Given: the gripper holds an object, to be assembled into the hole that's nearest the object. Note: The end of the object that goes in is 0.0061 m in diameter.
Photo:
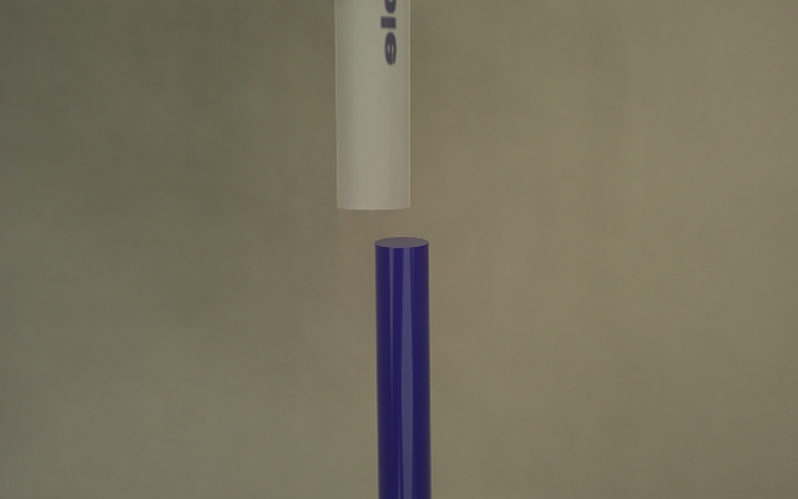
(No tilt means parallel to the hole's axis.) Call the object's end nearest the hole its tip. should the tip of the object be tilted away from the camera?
yes

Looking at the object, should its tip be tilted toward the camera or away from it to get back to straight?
away

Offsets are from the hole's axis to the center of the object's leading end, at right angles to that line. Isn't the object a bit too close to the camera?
Yes

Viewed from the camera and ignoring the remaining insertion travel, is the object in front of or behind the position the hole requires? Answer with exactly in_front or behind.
in_front

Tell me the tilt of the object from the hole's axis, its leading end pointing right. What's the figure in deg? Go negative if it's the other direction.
-1

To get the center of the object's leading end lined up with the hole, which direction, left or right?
left

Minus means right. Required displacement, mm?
3.1 mm

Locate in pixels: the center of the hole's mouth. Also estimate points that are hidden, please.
(373, 206)

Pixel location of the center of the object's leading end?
(401, 242)

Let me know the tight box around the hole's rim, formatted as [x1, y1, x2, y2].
[343, 204, 403, 209]

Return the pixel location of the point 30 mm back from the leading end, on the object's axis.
(404, 492)

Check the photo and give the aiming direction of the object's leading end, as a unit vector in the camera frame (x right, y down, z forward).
[-0.01, -0.98, -0.21]

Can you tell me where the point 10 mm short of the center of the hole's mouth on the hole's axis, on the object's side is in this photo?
(374, 293)

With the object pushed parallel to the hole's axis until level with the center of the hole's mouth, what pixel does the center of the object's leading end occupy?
(401, 208)
